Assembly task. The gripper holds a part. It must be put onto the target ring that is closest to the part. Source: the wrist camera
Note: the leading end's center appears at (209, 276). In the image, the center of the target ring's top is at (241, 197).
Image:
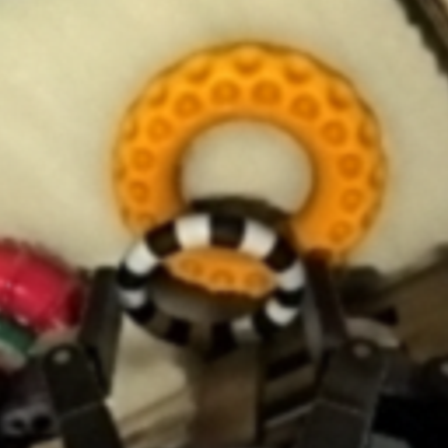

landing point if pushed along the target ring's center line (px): (211, 262)
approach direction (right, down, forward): [0.16, -0.54, 0.83]
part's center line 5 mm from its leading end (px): (209, 288)
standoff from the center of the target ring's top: 8.1 mm
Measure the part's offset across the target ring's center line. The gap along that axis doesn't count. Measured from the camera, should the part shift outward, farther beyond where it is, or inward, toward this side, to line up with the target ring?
Inward
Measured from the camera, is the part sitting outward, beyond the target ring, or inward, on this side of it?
Outward
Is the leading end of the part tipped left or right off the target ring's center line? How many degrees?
left, 7°
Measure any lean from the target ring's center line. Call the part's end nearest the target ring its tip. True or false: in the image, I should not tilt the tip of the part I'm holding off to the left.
True
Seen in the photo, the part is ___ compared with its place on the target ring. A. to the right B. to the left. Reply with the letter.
B
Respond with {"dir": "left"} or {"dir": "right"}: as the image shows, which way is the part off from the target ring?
{"dir": "left"}
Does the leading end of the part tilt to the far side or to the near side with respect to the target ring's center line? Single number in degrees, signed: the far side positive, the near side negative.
-11
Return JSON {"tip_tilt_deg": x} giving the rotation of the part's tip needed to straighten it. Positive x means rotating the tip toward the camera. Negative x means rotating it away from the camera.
{"tip_tilt_deg": -11}
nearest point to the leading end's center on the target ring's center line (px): (240, 210)
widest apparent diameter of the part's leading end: 178 px
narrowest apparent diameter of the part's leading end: 119 px
